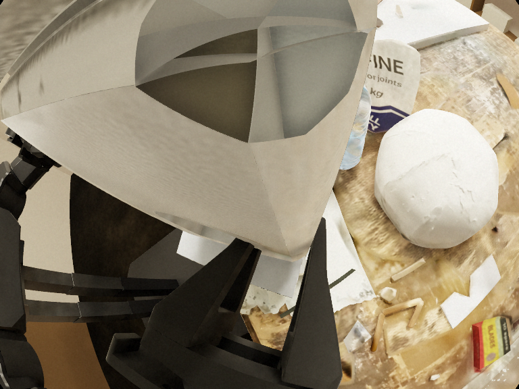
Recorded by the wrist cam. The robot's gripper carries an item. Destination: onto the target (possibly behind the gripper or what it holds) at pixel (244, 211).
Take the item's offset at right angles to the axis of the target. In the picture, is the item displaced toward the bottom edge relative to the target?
No
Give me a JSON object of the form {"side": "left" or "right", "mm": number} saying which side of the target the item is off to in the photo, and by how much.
{"side": "right", "mm": 19.2}
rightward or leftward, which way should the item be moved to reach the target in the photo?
leftward
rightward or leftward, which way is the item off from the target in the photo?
rightward
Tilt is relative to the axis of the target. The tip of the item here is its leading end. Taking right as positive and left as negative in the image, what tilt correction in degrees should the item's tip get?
7.5°
